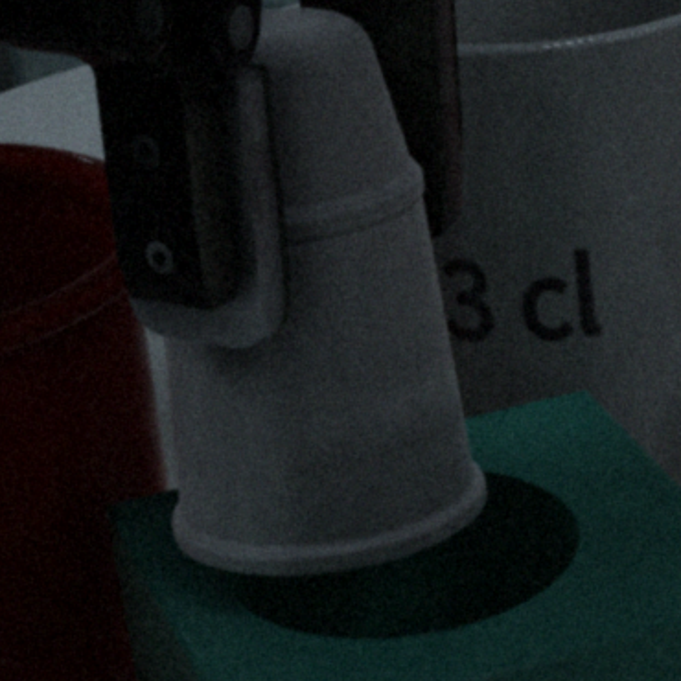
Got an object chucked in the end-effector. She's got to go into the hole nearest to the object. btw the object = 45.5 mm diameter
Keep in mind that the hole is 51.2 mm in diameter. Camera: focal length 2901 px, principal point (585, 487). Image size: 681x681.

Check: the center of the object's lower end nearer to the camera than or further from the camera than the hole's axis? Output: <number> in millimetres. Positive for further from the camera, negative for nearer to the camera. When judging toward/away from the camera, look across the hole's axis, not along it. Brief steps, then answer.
Lower end at (331, 514), hole at (402, 549)
Gap along the axis ≈ 4.3 mm
Pushed straight in, it lands at (334, 540)
Its miss has a component of 18.0 px further from the camera
Scale that way ≈ 3.2 px/mm
Offset = 18.0 / 3.2 = 5.6 mm
So: 5.6
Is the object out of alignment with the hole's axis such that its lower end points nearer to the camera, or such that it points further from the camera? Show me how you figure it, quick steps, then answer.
If it were straight, the object would be seen about 63° from end-on
It's seen about 69° from end-on
Its tail end leans 69 - 63 = 6° further from the camera, so its lower end points nearer to the camera
So: nearer
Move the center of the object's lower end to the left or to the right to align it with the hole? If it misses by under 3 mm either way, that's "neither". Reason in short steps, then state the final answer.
Lower end at (331, 514), hole at (402, 549)
Gap along the axis ≈ 4.3 mm
Pushed straight in, it lands at (334, 540)
Its miss has a component of 66.5 px to the left
Scale that way ≈ 6.91 px/mm
Offset = 66.5 / 6.91 = 9.6 mm
So: right
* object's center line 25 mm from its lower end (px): (308, 351)
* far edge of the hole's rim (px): (390, 471)
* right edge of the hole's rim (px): (578, 525)
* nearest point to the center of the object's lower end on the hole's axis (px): (399, 522)
